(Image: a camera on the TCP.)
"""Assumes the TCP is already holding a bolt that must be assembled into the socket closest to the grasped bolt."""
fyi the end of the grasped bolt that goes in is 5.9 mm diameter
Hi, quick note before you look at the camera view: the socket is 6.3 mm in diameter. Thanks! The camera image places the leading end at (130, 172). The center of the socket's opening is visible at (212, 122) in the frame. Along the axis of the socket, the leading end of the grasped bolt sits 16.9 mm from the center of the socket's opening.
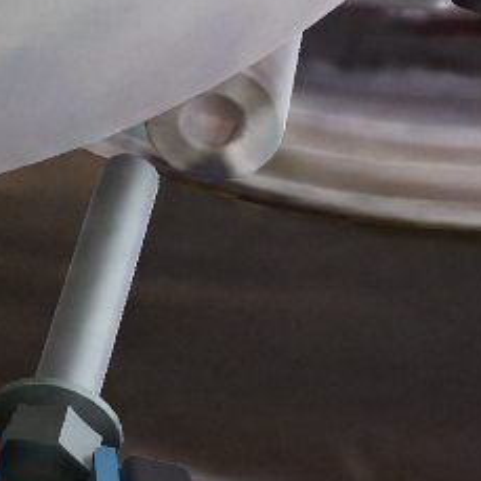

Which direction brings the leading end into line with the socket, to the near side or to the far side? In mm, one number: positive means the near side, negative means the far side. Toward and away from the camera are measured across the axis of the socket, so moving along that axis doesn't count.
-2.0

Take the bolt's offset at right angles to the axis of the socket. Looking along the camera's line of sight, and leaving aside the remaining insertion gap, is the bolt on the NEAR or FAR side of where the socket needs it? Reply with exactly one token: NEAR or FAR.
NEAR

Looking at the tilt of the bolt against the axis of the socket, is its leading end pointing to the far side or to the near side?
Near side

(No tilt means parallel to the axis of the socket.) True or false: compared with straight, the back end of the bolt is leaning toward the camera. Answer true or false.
false

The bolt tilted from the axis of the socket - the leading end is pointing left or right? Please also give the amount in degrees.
2° right

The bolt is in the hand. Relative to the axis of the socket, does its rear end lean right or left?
Left
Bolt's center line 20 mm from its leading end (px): (88, 312)
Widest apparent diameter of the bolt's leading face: 59 px
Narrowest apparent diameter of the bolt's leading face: 43 px
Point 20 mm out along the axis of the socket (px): (192, 221)
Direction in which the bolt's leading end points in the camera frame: [0.26, -0.64, 0.72]
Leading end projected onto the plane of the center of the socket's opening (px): (152, 92)
